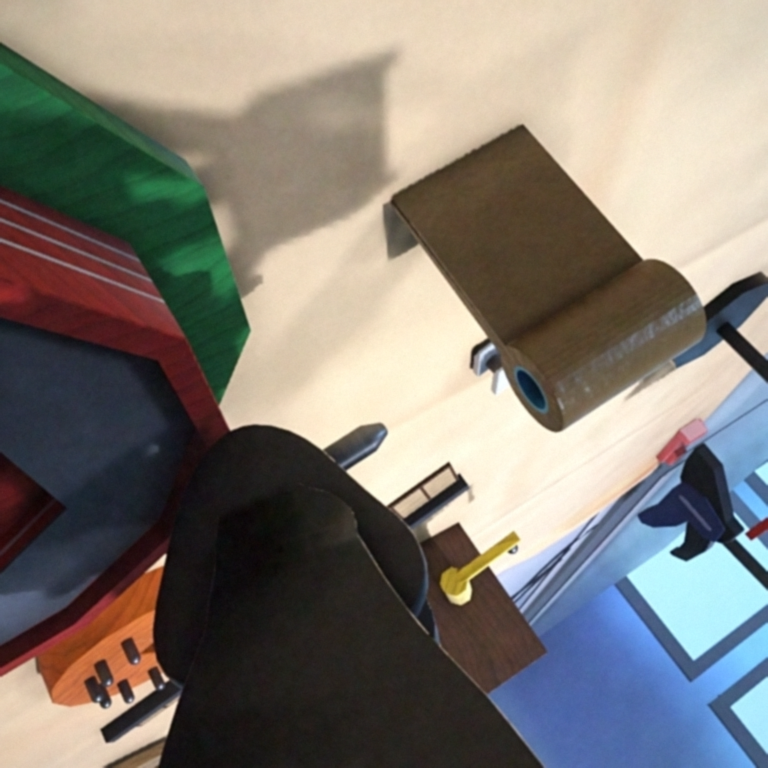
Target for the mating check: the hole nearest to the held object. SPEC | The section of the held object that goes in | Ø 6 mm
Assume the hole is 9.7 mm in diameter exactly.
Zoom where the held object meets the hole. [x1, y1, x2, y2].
[270, 170, 590, 490]
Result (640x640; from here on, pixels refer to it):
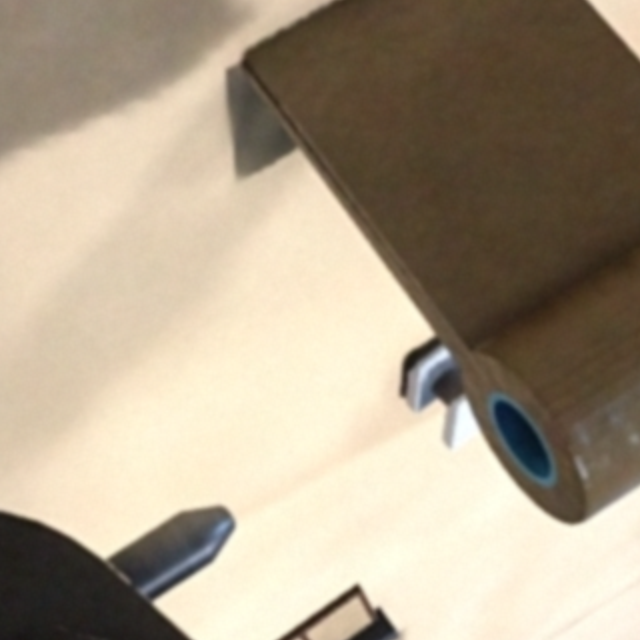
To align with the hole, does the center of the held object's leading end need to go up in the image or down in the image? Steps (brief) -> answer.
Leading end at (230, 515), hole at (521, 439)
Gap along the axis ≈ 31.5 mm
Pushed straight in, it lands at (489, 354)
Its miss has a component of 89.0 px up in the image
Scale that way ≈ 9.67 px/mm
Offset = 89.0 / 9.67 = 9.2 mm
Final answer: Down
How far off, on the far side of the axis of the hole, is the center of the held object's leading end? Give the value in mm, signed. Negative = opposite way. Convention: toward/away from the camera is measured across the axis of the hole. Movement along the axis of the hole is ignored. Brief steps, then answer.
Leading end at (230, 515), hole at (521, 439)
Gap along the axis ≈ 31.5 mm
Pushed straight in, it lands at (489, 354)
Its miss has a component of 19.1 px closer to the camera
Scale that way ≈ 3.32 px/mm
Offset = 19.1 / 3.32 = 5.8 mm
Final answer: -5.8
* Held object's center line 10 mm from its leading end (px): (144, 570)
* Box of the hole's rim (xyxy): [493, 400, 551, 478]
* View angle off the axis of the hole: 71 deg
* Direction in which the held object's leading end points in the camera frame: [0.83, -0.52, 0.21]
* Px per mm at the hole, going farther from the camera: 3.2
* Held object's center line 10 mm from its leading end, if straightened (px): (143, 568)
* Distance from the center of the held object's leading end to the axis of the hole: 10.9 mm
